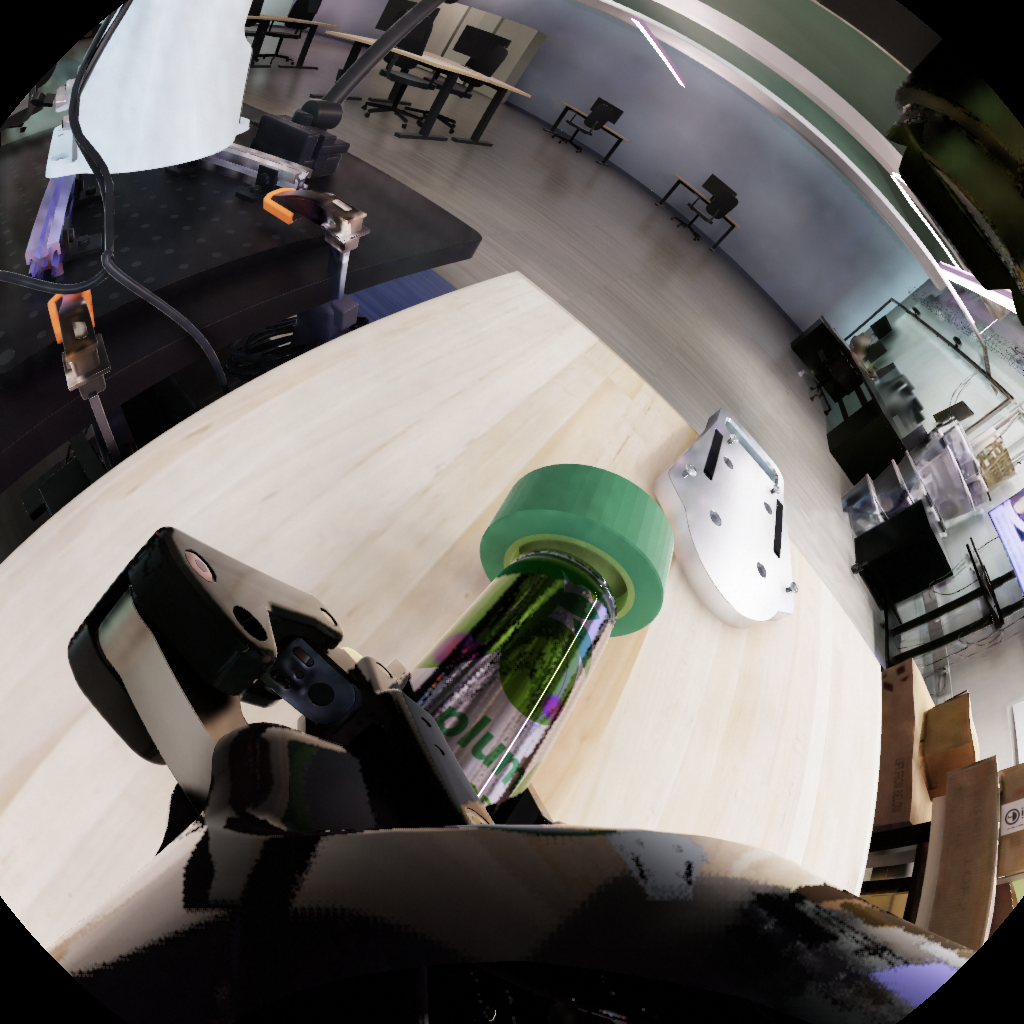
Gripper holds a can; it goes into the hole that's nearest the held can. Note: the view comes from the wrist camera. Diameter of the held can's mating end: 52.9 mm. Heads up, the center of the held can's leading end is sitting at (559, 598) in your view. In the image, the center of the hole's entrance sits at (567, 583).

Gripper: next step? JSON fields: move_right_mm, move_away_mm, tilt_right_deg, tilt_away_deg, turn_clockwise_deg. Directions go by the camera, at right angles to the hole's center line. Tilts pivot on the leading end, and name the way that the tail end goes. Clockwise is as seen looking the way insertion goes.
{"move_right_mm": 0.4, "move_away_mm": -0.1, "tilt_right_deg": 8, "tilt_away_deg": 11, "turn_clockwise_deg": 0}
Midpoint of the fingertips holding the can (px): (443, 740)
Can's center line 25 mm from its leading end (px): (533, 637)
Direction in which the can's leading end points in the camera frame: [0.48, -0.46, 0.75]
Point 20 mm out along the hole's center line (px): (552, 620)
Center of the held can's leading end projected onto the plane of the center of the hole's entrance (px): (566, 583)
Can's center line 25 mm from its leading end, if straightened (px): (539, 647)
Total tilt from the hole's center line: 14 degrees
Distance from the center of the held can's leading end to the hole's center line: 0 mm
